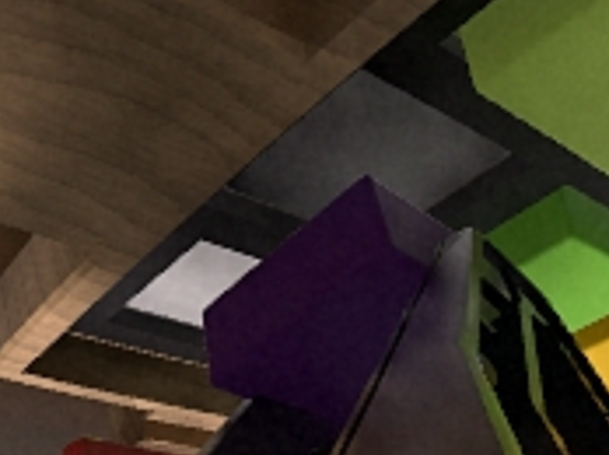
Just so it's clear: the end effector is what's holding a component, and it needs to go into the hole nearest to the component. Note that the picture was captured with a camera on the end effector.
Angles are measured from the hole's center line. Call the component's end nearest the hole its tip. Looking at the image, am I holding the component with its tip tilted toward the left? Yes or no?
Yes
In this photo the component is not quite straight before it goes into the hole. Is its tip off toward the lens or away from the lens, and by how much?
Away from the lens, 10°
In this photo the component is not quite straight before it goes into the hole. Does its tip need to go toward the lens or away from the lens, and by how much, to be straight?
Toward the lens, 10°
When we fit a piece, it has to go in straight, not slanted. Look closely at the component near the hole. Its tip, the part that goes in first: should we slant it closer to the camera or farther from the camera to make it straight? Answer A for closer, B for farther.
A
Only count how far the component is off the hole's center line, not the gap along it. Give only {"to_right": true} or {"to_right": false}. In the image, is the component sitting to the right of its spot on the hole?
{"to_right": false}
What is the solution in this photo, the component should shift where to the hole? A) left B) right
B
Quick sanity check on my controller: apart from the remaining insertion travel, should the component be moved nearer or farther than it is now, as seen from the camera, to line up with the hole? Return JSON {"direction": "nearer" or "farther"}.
{"direction": "nearer"}
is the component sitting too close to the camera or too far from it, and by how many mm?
too far from the camera, 3.9 mm
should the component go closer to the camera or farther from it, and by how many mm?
closer to the camera, 3.9 mm
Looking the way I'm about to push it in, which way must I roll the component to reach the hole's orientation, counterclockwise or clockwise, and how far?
Counterclockwise, 7°.
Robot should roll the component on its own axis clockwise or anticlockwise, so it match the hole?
anticlockwise
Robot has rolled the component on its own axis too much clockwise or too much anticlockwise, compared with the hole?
clockwise
